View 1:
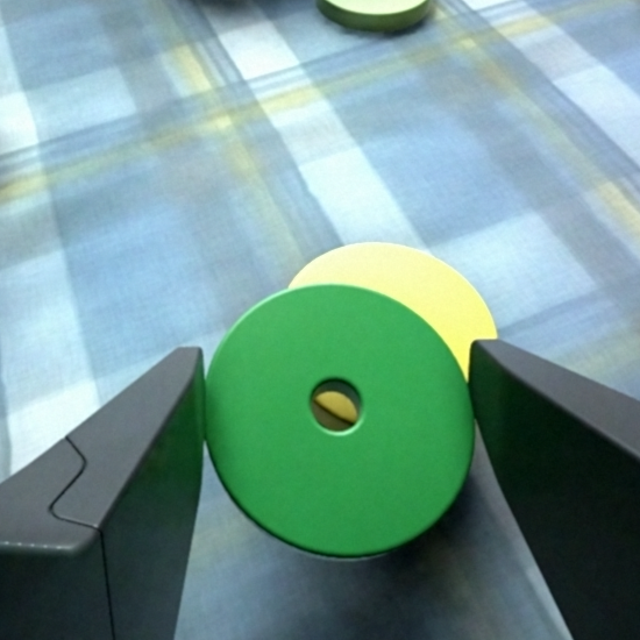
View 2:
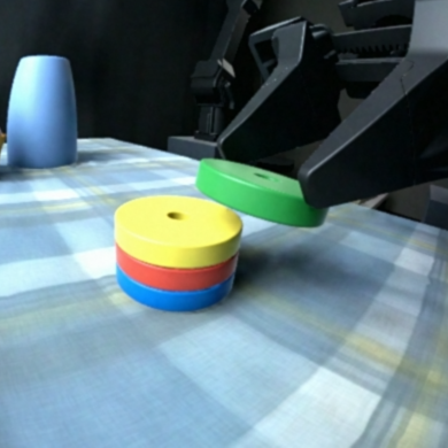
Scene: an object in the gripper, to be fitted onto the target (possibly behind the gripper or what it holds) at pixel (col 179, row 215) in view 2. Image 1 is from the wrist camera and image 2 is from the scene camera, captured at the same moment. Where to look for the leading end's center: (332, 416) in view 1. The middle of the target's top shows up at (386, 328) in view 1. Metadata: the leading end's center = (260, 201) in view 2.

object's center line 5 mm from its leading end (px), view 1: (334, 409)
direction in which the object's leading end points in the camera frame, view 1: [0.06, 0.51, 0.86]
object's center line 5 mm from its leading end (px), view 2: (264, 185)
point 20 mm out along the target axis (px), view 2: (184, 156)
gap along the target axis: 8.8 mm
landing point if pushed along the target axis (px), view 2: (255, 226)
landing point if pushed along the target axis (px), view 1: (328, 437)

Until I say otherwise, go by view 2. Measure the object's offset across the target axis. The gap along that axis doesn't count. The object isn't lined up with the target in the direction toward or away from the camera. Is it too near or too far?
Too near

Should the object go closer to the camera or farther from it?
Farther

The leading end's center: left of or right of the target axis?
right

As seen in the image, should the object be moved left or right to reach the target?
Left

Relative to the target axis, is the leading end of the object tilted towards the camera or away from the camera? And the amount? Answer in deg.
towards, 4 degrees

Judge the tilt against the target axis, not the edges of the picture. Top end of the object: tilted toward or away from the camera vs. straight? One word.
away

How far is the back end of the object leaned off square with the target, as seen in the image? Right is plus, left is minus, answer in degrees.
9°

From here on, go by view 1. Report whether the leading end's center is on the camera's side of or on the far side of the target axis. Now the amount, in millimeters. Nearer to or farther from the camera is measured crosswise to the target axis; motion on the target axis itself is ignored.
camera's side, 25.0 mm

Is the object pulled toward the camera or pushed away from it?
pulled

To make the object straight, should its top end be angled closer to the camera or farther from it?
It should be angled farther from the camera.
